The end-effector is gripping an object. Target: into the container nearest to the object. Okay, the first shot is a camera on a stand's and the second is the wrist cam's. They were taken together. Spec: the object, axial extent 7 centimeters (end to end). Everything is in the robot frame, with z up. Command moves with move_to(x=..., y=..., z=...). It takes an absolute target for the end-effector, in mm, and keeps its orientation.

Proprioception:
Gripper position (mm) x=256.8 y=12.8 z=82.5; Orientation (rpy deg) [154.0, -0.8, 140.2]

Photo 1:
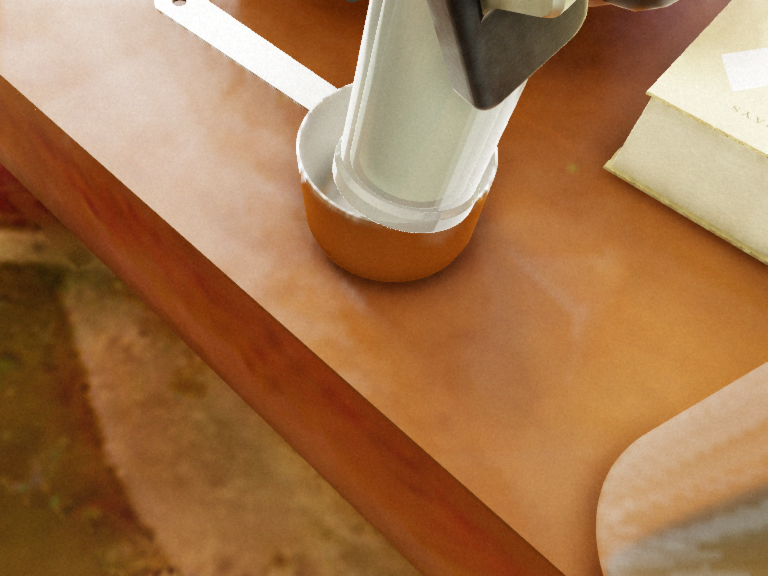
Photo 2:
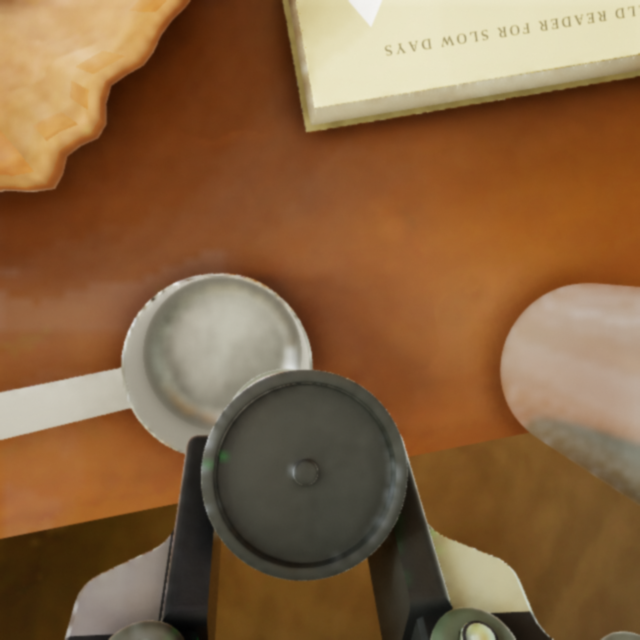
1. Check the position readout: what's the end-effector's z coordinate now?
82.5
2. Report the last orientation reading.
[154.0, -0.8, 140.2]
